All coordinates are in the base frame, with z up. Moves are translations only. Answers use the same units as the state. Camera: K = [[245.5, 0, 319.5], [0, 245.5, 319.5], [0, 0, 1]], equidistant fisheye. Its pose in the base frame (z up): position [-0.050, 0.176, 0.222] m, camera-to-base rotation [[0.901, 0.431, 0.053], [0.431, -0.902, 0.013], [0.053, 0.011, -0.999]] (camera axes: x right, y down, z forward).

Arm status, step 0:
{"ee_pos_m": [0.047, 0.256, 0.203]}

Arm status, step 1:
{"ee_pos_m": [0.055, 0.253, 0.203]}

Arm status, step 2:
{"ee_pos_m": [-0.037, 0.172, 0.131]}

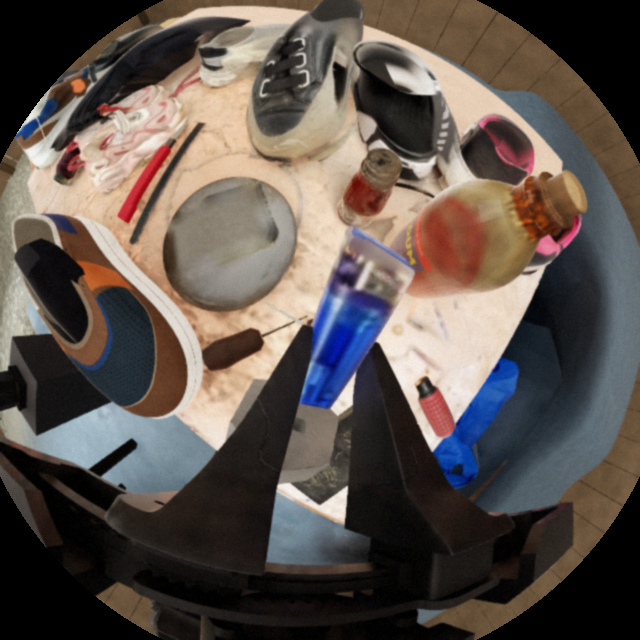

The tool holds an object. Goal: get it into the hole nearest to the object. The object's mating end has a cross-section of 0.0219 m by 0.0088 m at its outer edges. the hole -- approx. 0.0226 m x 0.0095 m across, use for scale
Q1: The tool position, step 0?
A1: [0.047, 0.256, 0.203]
